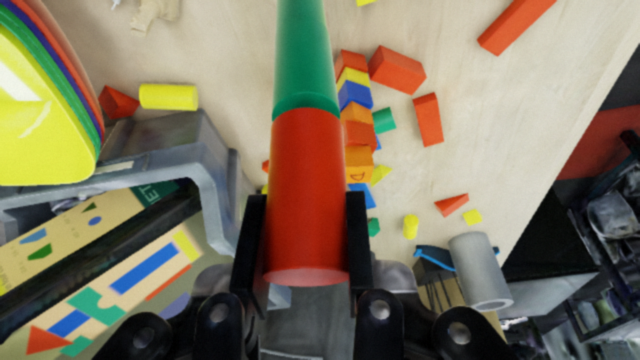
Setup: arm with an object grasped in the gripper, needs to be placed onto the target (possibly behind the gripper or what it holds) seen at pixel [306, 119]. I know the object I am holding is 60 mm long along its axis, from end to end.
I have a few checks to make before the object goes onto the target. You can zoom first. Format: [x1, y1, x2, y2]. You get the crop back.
[140, 30, 460, 350]
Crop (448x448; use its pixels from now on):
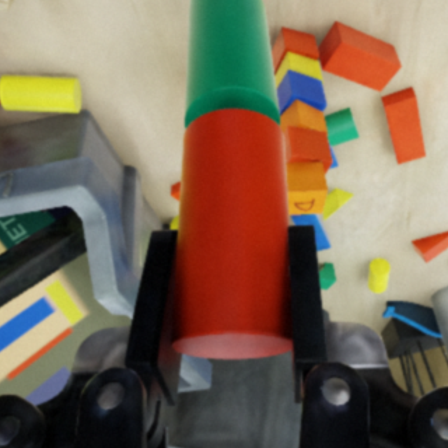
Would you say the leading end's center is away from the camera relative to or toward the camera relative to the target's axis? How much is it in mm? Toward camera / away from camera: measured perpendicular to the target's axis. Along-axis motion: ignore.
Toward, 1.8 mm
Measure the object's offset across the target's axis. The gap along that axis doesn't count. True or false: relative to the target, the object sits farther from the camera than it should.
False
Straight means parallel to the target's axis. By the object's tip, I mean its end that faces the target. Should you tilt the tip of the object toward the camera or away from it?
away
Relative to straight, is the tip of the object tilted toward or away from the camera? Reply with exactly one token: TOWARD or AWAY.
TOWARD
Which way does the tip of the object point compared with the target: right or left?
Right
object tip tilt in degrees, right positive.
3
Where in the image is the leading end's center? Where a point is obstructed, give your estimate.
(234, 140)
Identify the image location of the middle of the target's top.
(232, 125)
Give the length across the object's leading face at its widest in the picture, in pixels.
101 px
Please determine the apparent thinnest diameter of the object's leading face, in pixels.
60 px
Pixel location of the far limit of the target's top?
(234, 158)
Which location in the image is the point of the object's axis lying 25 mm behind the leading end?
(234, 216)
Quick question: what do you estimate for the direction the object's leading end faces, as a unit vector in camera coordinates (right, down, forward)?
[-0.02, -0.88, 0.47]
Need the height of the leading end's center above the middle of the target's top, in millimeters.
8.0 mm
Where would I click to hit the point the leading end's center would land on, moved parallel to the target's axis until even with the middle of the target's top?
(233, 121)
